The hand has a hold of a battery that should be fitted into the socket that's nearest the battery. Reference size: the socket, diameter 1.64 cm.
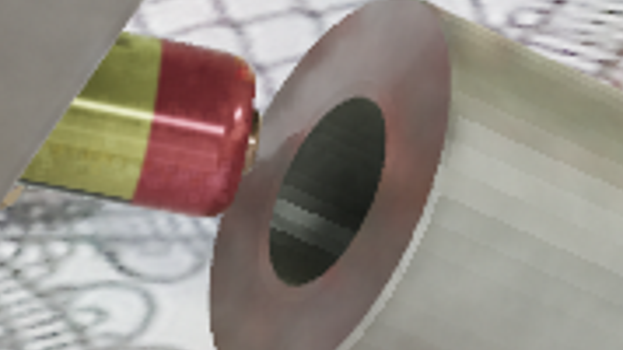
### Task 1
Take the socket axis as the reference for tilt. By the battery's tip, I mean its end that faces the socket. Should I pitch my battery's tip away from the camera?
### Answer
Yes.
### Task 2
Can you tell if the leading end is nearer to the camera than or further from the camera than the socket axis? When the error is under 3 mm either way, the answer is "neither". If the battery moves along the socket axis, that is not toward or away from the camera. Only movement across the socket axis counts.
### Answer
neither
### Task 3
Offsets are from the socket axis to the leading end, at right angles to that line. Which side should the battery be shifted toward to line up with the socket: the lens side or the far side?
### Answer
the lens side
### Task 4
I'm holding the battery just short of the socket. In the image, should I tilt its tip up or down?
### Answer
Down
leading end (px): [255, 142]
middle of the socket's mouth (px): [327, 191]
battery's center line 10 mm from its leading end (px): [133, 119]
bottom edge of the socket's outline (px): [285, 284]
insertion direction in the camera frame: [0.81, 0.38, 0.44]
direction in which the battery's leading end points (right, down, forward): [0.97, 0.19, 0.12]
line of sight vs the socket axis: 63°
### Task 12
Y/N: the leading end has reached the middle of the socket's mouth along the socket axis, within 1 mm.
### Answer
no
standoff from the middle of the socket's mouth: 6.7 mm
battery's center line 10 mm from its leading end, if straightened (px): [152, 96]
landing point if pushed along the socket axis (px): [323, 173]
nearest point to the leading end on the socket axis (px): [258, 160]
